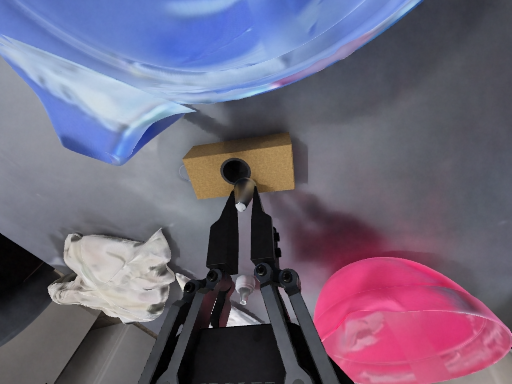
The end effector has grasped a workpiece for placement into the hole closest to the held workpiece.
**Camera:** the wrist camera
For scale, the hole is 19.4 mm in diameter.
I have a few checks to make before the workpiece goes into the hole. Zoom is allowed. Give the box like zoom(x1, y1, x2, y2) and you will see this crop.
zoom(200, 140, 300, 240)
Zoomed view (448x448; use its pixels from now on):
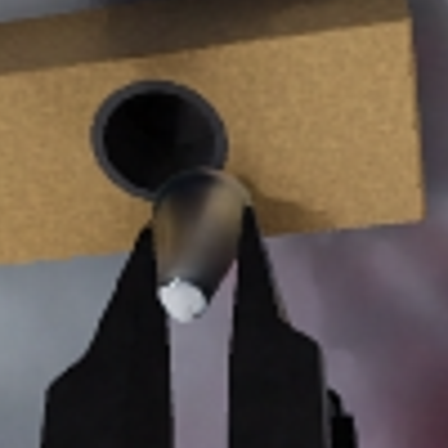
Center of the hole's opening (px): (159, 143)
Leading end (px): (204, 213)
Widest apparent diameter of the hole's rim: 114 px
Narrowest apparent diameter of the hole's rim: 99 px
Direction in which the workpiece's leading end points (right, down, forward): [0.07, -0.47, 0.88]
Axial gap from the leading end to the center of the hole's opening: 2.4 mm
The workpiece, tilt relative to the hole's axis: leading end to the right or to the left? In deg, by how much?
Right, 2 deg
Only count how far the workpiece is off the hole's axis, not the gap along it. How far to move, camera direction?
10.2 mm toward the camera.
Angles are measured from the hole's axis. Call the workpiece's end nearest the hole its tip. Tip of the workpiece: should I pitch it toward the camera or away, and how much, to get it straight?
Toward, 5°
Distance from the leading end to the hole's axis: 14.6 mm
